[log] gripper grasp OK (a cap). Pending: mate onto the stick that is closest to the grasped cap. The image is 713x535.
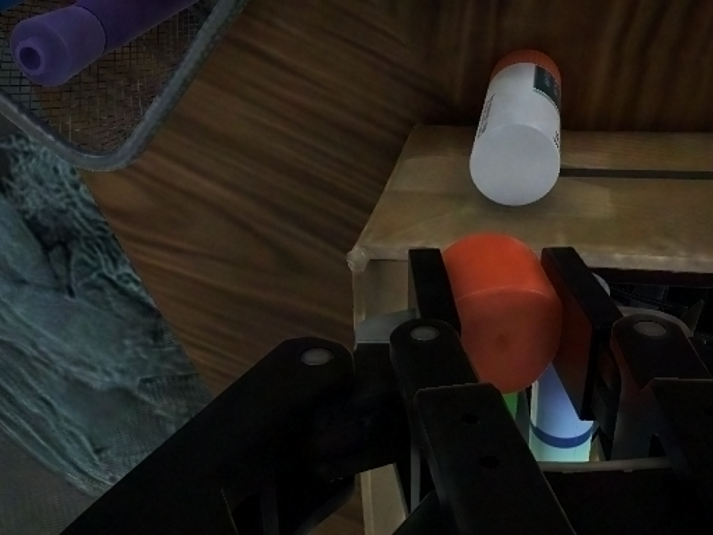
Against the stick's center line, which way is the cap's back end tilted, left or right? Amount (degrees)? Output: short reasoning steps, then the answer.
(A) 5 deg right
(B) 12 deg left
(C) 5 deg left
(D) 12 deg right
Leading end at [485, 287]
20 mm back along its center line: [498, 329]
If it were straight, that would be at [477, 336]
The difference has a component of 20.0 px right
At about 4.76 px/mm, that's 20.0 / 4.76 = 4.2 mm
Its back end leans asin(4.2 / 20) = 12° that way, so its leading end points left
=> D

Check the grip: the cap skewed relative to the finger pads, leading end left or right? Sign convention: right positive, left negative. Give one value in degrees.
2

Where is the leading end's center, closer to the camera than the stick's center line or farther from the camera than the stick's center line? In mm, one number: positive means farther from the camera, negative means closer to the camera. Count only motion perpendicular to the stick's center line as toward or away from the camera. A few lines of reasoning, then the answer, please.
Leading end at [485, 287], stick at [514, 166]
Gap along the axis ≈ 57.7 mm
Pushed straight on, it lands at [501, 184]
Its miss has a component of 19.9 px farther from the camera
Scale that way ≈ 3.09 px/mm
Offset = 19.9 / 3.09 = 6.4 mm
=> 6.4

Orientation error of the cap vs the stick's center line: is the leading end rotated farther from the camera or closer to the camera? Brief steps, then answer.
Leading end at [485, 287]
20 mm back along its center line: [498, 329]
If it were straight, that would be at [477, 336]
The difference has a component of 8.6 px closer to the camera
At about 3.78 px/mm, that's 8.6 / 3.78 = 2.3 mm
Its back end leans asin(2.3 / 20) = 7° that way, so its leading end points farther from the camera
=> farther

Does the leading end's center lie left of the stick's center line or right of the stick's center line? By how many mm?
left, 2.8 mm

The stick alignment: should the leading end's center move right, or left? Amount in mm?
right, 2.8 mm

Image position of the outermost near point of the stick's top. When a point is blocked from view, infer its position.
[520, 123]

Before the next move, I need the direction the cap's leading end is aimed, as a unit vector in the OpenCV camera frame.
[0.01, -0.43, 0.90]
